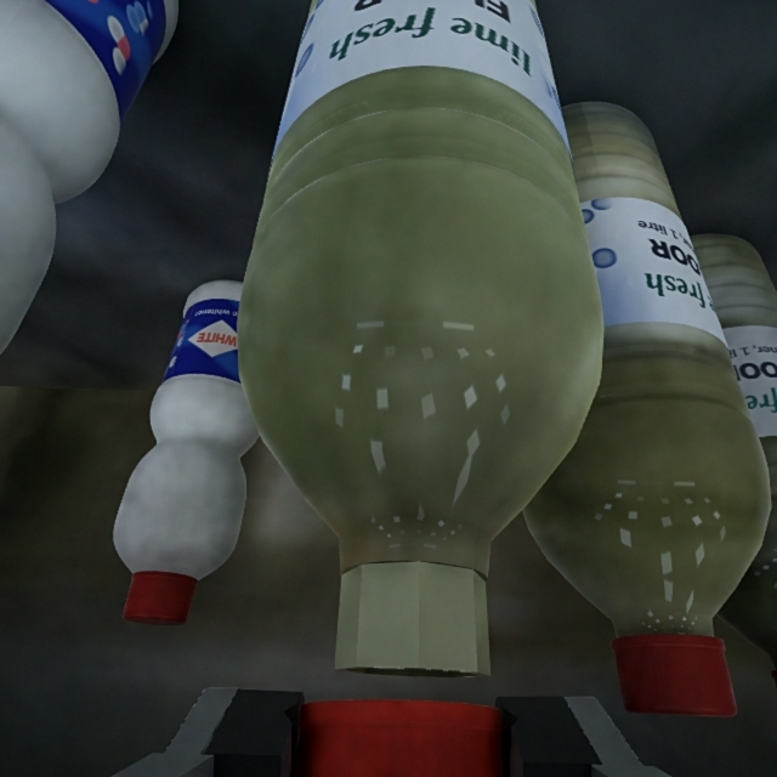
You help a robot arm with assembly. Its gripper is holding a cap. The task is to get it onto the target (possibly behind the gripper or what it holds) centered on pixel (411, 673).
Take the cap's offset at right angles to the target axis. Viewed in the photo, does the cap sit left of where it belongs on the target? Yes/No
Yes
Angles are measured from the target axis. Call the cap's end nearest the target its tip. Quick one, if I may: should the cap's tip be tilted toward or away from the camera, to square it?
Toward
